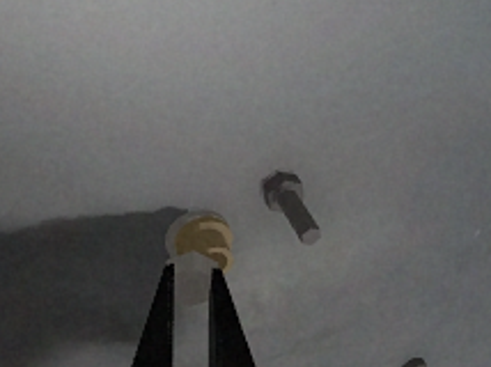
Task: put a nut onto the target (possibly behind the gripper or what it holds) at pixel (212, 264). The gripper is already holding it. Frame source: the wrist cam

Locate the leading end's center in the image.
(191, 271)
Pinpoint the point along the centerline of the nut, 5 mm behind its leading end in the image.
(191, 288)
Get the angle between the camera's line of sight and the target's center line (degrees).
45
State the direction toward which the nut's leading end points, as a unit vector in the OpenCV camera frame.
[-0.03, -0.62, 0.79]
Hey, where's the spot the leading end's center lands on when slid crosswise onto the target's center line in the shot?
(216, 272)
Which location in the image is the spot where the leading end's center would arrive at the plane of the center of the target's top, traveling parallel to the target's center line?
(188, 262)
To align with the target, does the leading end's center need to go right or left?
Right
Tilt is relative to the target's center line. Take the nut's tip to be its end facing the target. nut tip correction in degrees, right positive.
-15
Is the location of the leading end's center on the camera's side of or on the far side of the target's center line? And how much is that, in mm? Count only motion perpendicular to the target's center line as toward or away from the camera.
3.3 mm to the camera's side
